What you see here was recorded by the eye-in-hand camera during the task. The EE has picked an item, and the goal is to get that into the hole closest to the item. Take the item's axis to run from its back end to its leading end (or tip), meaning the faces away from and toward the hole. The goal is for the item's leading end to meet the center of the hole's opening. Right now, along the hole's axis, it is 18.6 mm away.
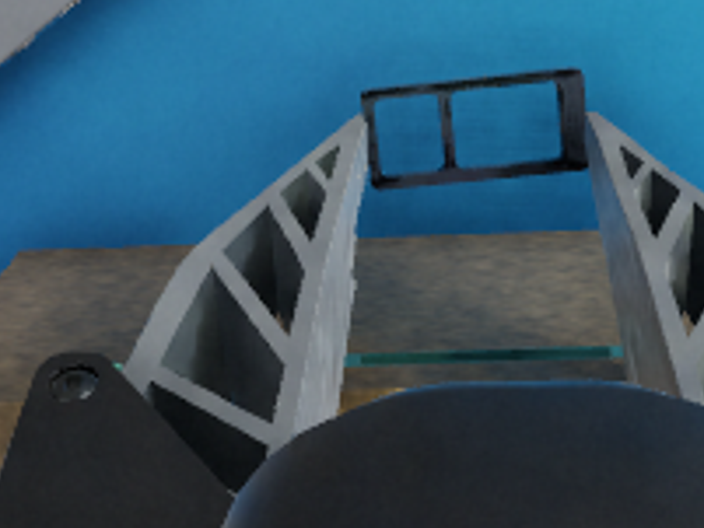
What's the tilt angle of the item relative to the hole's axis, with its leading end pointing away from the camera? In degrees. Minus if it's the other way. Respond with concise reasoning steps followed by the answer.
If it were straight, the item would be seen about 71° from end-on
It's seen about 70° from end-on
Its back end leans 71 - 70 = 1° towards the camera, so its leading end points away from the camera
So: +1
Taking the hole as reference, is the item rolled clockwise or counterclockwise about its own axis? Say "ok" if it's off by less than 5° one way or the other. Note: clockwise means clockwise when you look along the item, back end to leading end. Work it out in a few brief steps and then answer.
Across its leading end, its midline runs from (370, 189) to (589, 168)
Matched to the hole, that would run from (370, 183) to (592, 174)
So it's rolled about 9° counterclockwise
So: Counterclockwise
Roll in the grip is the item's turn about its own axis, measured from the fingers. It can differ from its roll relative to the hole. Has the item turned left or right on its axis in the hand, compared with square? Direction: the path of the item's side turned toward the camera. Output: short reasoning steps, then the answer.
Across its leading end, its midline runs from (370, 189) to (589, 168)
Square in the fingers, that would run from (370, 183) to (592, 174)
So it's rolled about 9° right
So: Right
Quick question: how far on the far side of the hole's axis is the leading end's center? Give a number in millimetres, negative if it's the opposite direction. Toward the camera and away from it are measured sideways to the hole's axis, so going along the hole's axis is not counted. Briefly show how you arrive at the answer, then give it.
Leading end at (481, 179), hole at (485, 355)
Gap along the axis ≈ 18.6 mm
Pushed straight in, it lands at (486, 311)
Its miss has a component of 44.5 px away from the camera
Scale that way ≈ 3.39 px/mm
Offset = 44.5 / 3.39 = 13.1 mm
So: +13.1
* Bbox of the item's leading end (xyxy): [370, 166, 590, 191]
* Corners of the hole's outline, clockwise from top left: (360, 355), (610, 346), (612, 356), (359, 365)
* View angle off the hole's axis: 64°
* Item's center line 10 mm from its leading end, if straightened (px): (478, 107)
